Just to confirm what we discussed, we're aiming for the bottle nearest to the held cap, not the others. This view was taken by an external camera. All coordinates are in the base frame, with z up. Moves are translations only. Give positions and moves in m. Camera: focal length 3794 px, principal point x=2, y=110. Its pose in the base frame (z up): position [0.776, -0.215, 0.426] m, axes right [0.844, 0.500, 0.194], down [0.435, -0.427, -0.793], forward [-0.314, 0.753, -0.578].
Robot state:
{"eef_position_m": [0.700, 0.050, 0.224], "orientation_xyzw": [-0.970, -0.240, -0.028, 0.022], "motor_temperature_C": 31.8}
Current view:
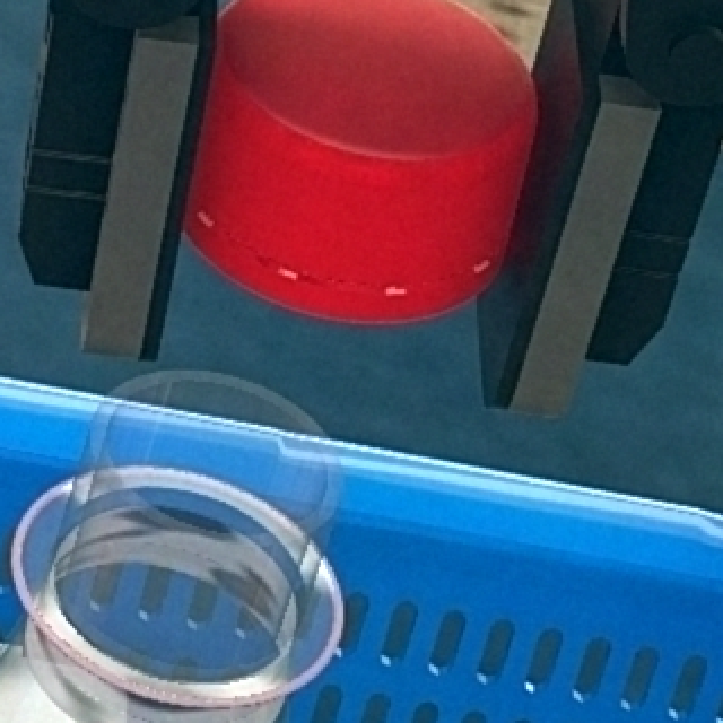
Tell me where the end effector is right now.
[0.700, 0.050, 0.224]
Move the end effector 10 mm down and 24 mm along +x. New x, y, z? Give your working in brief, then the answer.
Now at [0.700, 0.050, 0.224]
Move by [0.024, 0.000, -0.010]
x: 0.700 + 0.024 = 0.724
y: 0.050 + 0.000 = 0.050
z: 0.224 - 0.010 = 0.214
Answer: [0.724, 0.050, 0.214]
